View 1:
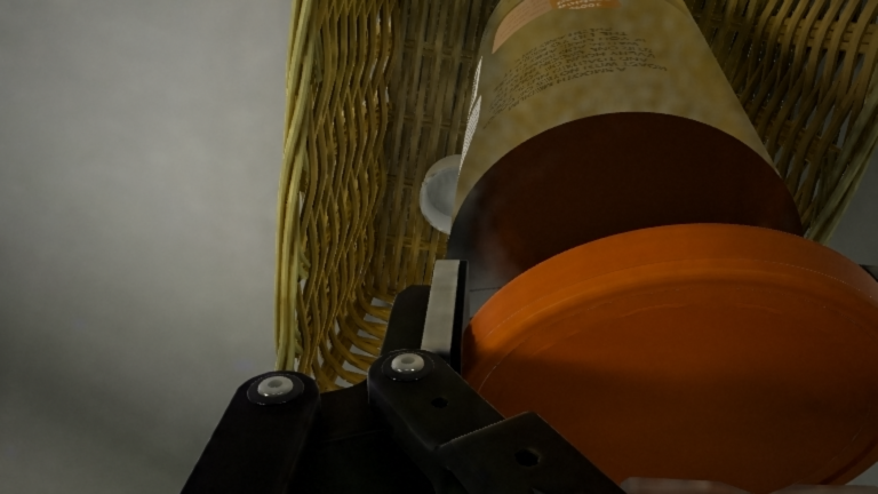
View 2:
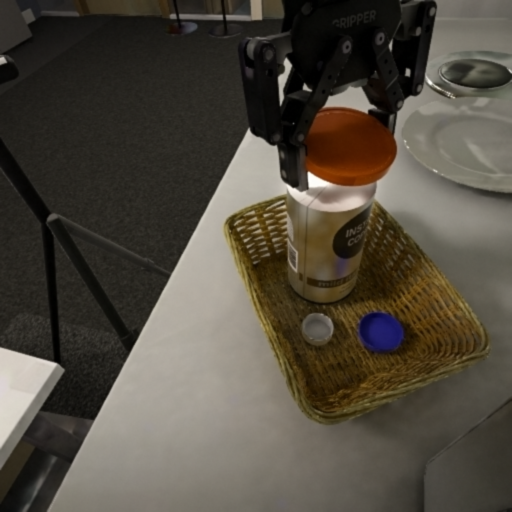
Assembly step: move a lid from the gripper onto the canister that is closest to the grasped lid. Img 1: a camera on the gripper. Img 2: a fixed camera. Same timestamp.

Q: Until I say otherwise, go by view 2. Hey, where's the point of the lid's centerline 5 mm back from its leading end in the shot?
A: (343, 143)

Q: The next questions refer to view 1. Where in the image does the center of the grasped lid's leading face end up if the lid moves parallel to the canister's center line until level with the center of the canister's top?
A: (645, 284)

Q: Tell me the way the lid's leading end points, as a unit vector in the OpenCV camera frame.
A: [0.04, -0.69, 0.72]

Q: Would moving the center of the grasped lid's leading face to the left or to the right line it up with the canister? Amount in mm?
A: Left, 4.9 mm

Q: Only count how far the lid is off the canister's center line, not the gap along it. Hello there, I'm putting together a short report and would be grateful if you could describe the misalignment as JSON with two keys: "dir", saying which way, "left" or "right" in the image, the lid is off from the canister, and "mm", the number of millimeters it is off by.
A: {"dir": "right", "mm": 4.9}

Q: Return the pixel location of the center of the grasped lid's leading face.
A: (665, 381)

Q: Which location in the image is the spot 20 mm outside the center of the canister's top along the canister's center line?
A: (629, 335)

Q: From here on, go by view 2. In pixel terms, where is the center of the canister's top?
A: (330, 181)

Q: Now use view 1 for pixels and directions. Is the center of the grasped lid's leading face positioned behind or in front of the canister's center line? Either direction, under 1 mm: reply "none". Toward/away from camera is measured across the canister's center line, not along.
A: Behind

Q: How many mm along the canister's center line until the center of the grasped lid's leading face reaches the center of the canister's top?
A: 29.5 mm

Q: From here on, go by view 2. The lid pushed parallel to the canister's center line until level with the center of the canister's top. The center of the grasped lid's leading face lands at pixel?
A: (338, 180)

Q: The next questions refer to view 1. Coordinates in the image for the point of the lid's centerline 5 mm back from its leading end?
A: (670, 404)

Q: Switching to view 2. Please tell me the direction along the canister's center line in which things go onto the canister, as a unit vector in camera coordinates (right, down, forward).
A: [0.08, 0.65, 0.76]

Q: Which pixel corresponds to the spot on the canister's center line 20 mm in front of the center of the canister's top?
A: (333, 160)

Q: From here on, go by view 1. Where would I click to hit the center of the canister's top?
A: (619, 274)

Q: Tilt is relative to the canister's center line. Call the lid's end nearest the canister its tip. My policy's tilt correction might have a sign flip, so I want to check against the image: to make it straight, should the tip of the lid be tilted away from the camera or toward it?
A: The tip should be tilted away from the camera.

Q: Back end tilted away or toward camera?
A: away

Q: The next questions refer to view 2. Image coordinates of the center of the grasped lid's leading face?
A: (342, 149)

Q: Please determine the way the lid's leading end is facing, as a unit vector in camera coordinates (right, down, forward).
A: [-0.07, 0.53, 0.84]

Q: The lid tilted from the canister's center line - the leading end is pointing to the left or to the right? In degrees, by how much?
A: Left, 10°
